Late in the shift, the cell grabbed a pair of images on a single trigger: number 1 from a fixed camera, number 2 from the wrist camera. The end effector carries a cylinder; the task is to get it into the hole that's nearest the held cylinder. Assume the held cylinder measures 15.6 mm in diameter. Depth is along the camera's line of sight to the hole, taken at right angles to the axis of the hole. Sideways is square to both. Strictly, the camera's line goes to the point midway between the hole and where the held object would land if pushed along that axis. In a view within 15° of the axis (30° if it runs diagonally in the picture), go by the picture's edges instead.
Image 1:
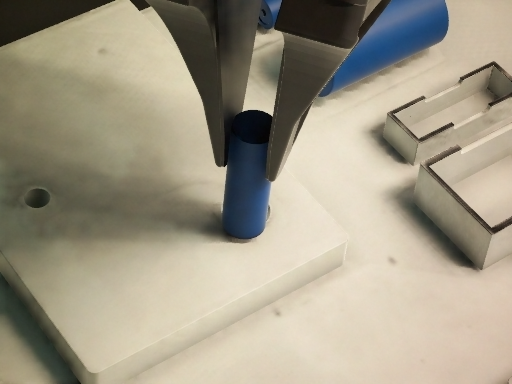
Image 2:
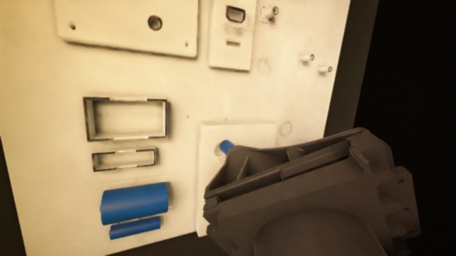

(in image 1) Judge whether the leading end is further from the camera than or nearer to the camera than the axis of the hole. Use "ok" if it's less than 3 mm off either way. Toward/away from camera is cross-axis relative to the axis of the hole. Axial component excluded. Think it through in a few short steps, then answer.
Image 1: leading end at (243, 223), hole at (245, 209)
Image 2: leading end at (225, 145), hole at (220, 150)
Let g be the gap along the axis, d the offset away from image 1's camera, and s the offset to the right in image 1
s ≈ -0.4 mm
In image 1 it looks -4.8 mm out along the axis: 0.65 g + 0.76 d = -4.8
In image 2 it looks -7.6 mm across the axis (down is positive): 1.0 d + 0.08 s = -7.6
Solving: g = 1.5 mm, d = -7.6 mm
Answer: nearer

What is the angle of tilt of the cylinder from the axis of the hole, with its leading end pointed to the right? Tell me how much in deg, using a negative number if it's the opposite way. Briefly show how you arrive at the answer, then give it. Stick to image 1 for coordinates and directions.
Leading end at (243, 223)
30 mm back along its center line: (250, 165)
If it were straight, that would be at (248, 165)
The difference has a component of 2.1 px to the right
At about 3.0 px/mm, that's 2.1 / 3.0 = 0.7 mm
Its rear end leans asin(0.7 / 30) = 1° that way, so its leading end points to the left
Answer: -1
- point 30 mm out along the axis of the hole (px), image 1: (250, 152)
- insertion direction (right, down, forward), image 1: [-0.06, 0.66, 0.75]
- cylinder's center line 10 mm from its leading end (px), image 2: (228, 148)
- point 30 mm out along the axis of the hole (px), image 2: (231, 159)
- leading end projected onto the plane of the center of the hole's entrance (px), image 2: (225, 145)
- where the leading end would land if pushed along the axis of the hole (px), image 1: (243, 226)
